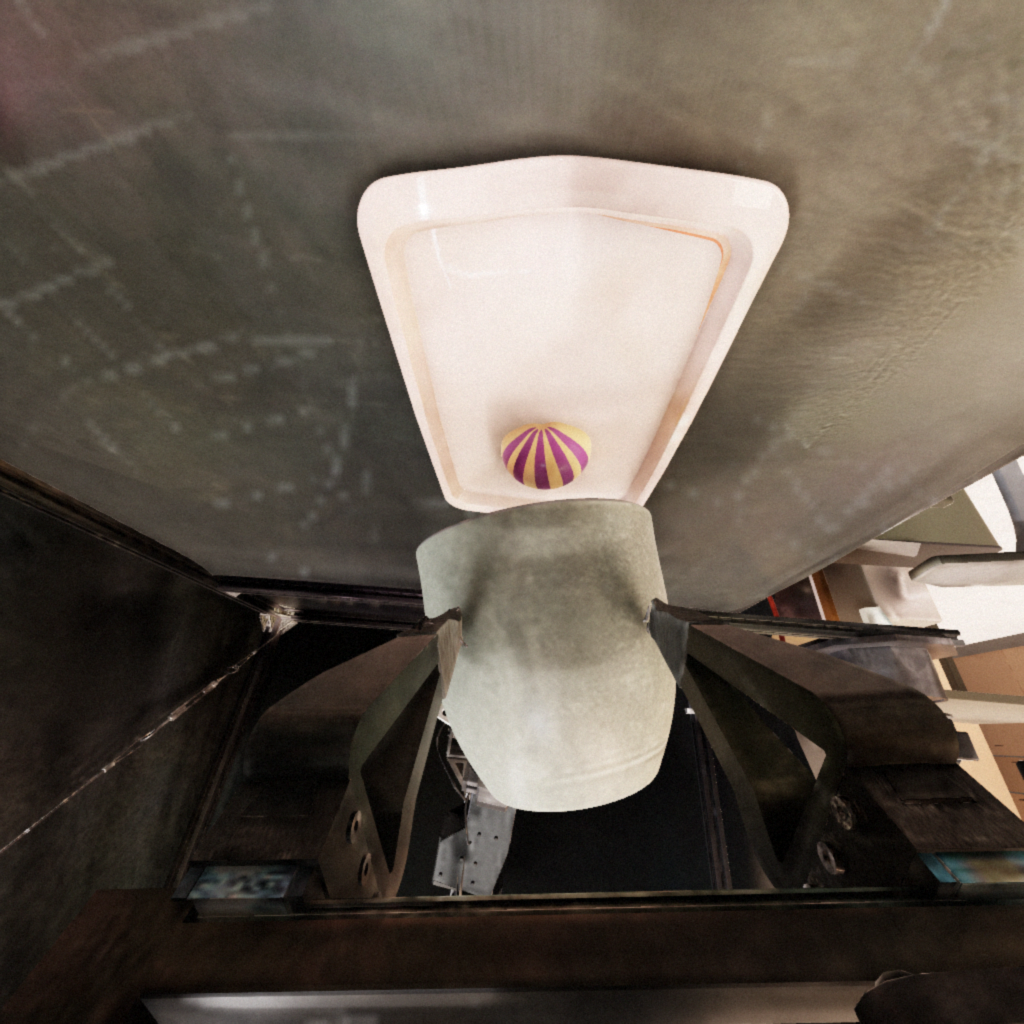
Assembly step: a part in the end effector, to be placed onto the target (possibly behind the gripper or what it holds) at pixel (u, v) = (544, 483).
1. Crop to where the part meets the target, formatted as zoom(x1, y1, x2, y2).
zoom(370, 310, 690, 630)
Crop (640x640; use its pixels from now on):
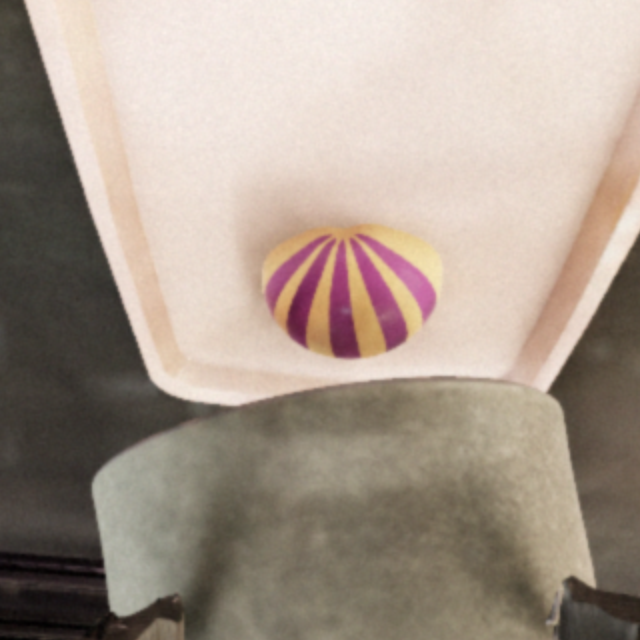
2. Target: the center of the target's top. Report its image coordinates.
[348, 347]
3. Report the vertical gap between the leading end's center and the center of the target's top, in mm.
38.7 mm
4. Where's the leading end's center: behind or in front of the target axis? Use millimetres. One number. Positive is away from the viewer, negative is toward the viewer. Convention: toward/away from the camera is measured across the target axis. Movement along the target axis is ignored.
-2.3
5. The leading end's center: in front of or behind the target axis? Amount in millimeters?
in front, 2.3 mm
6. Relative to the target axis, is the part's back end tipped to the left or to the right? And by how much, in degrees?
right, 13°
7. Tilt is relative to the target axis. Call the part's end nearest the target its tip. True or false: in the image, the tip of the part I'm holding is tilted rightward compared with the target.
False
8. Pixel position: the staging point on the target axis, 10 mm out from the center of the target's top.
[347, 375]
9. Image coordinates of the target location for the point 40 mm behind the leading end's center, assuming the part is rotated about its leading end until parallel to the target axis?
[319, 604]
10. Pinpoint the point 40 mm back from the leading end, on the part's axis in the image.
[353, 608]
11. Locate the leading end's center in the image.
[328, 458]
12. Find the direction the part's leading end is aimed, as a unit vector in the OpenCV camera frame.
[-0.14, -0.94, 0.32]
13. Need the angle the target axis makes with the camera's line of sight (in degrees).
56°
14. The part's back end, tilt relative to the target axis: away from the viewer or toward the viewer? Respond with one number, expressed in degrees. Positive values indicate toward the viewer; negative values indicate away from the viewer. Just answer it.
-12
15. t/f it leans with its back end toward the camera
false
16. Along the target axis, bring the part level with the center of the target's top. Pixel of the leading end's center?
[335, 342]
